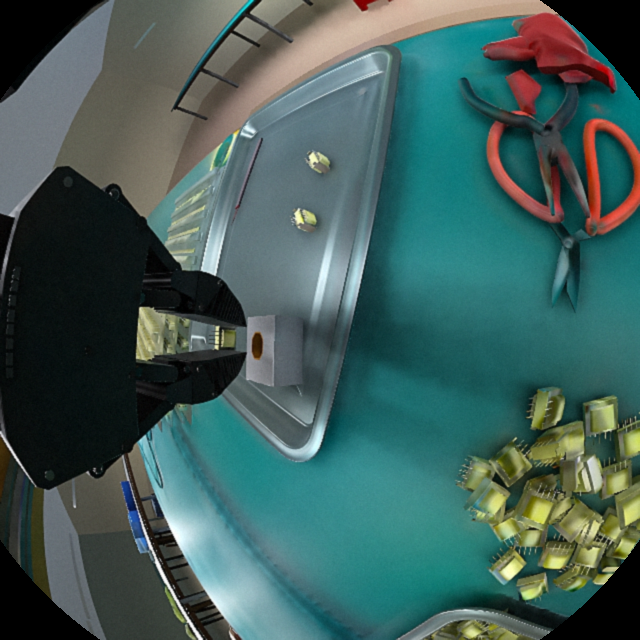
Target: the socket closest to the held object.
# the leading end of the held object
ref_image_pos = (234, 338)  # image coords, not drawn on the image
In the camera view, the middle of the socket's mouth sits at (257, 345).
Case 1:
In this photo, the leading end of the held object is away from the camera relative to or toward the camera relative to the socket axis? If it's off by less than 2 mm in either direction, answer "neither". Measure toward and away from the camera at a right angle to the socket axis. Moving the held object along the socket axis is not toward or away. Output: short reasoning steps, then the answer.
Leading end at (234, 338), socket at (257, 345)
Gap along the axis ≈ 20.1 mm
Pushed straight in, it lands at (256, 339)
Its miss has a component of 0.4 px away from the camera
Scale that way ≈ 0.67 px/mm
Offset = 0.4 / 0.67 = 0.6 mm
=> neither

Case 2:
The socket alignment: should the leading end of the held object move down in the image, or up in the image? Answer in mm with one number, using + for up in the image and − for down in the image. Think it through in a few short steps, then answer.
Leading end at (234, 338), socket at (257, 345)
Gap along the axis ≈ 20.1 mm
Pushed straight in, it lands at (256, 339)
Its miss has a component of 6.0 px up in the image
Scale that way ≈ 1.27 px/mm
Offset = 6.0 / 1.27 = 4.7 mm
=> -4.7
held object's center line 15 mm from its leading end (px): (216, 337)
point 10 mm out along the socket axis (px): (246, 345)
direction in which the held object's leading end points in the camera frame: [0.68, 0.08, 0.72]
